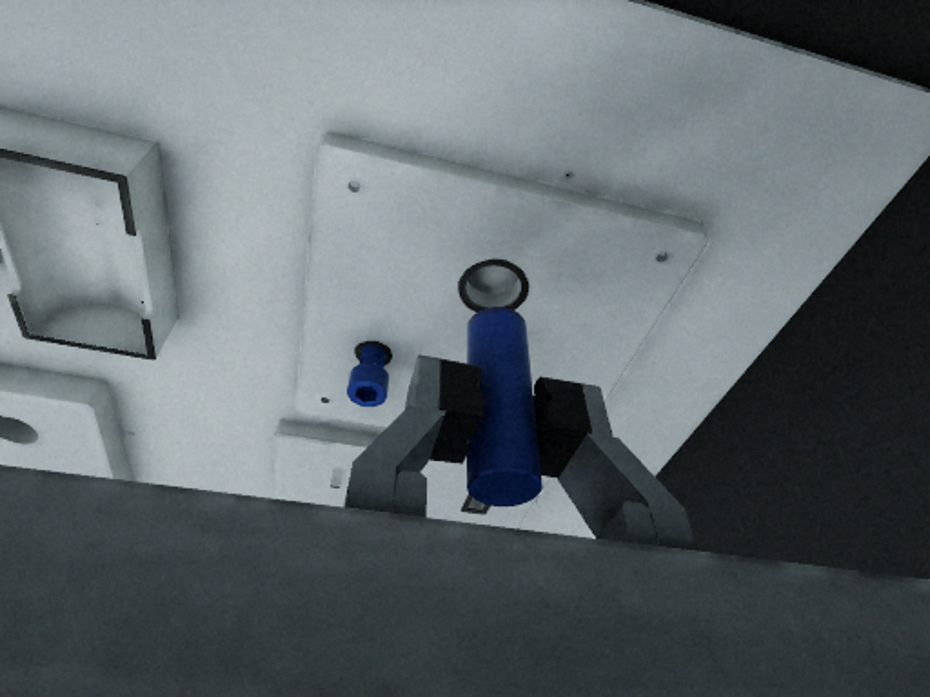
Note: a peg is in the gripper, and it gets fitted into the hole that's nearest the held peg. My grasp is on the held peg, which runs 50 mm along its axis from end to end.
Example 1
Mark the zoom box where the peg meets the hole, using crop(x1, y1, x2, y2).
crop(300, 120, 650, 470)
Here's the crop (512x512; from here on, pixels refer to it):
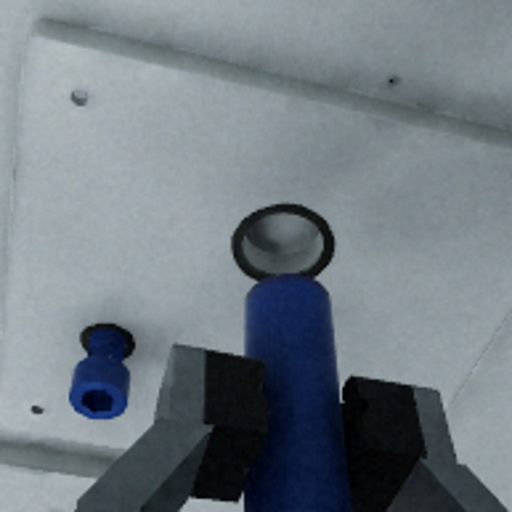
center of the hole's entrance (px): [282, 246]
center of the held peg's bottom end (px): [287, 303]
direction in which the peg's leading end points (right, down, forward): [0.00, -0.73, 0.68]
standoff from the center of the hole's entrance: 23 mm
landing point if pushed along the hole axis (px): [284, 227]
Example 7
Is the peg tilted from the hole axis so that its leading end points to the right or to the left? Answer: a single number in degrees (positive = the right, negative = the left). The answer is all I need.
0
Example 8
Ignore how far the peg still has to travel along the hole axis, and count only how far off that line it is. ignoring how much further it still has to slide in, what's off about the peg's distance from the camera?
it's too close
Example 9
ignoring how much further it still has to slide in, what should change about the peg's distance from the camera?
make it farther
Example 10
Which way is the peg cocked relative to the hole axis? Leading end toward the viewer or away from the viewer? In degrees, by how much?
3° toward
